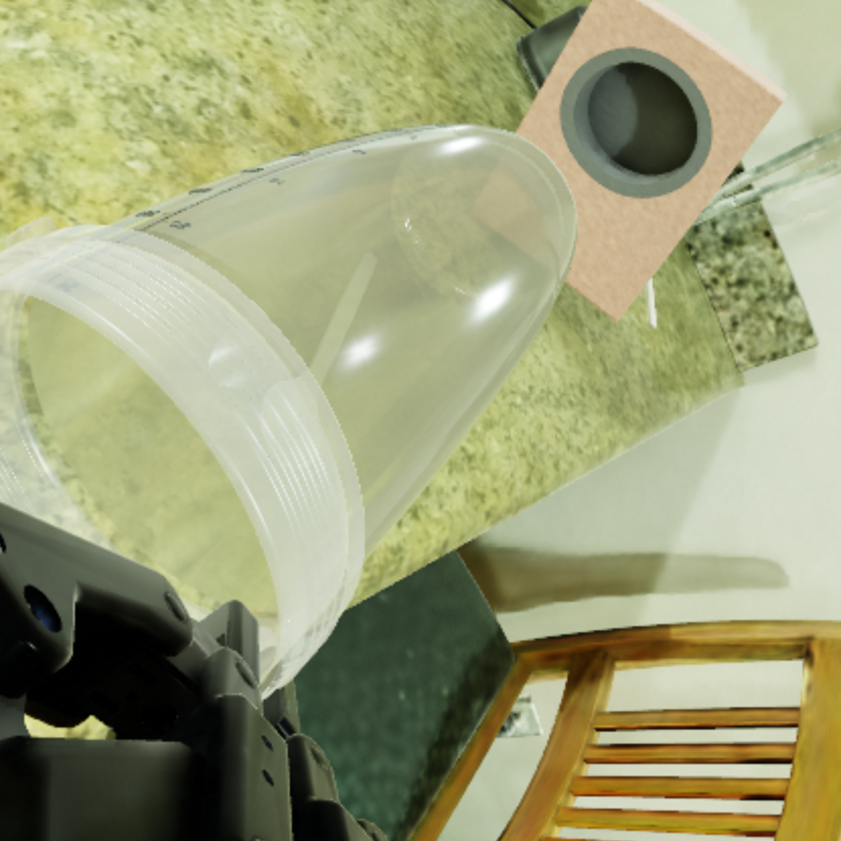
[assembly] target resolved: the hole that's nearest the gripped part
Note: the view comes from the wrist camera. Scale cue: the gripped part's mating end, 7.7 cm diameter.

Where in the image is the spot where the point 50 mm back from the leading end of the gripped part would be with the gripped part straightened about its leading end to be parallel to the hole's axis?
(427, 255)
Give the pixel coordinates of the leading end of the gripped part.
(489, 215)
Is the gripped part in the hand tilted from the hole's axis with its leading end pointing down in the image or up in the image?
up
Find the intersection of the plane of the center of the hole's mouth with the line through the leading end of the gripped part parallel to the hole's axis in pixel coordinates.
(649, 118)
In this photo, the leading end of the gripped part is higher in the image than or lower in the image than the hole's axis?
higher
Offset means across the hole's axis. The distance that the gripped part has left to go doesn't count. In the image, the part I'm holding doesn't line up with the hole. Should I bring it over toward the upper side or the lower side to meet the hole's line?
lower
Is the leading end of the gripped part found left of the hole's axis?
no
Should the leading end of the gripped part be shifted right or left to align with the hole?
left
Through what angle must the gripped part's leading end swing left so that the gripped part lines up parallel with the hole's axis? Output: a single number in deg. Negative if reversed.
1.5
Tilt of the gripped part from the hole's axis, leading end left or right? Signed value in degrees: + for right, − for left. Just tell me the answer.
1.5
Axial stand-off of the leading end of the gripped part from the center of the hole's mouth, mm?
Unclear from this far: roughly 243 to 300 mm. A closer look would help.
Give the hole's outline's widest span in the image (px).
129 px
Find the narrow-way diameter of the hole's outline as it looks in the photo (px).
114 px
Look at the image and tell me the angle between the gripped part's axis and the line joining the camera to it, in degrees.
29.2°
